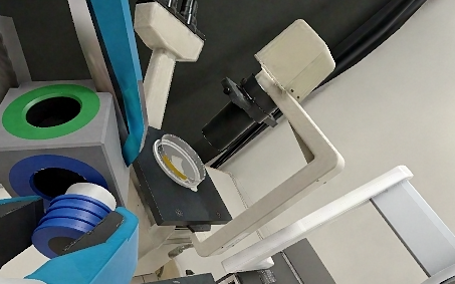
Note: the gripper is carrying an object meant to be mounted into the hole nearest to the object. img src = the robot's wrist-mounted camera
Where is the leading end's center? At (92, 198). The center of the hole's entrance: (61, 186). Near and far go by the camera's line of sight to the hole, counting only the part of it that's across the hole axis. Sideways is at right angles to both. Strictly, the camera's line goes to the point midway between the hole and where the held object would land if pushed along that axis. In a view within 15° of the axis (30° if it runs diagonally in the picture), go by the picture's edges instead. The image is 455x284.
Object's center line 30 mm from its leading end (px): (75, 235)
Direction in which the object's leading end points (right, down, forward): [0.04, -0.70, 0.71]
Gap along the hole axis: 4.1 mm
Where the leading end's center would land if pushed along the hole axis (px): (92, 193)

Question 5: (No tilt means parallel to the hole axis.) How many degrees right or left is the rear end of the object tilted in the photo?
11° left.

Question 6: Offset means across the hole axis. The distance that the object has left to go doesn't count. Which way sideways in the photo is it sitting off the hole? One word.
right
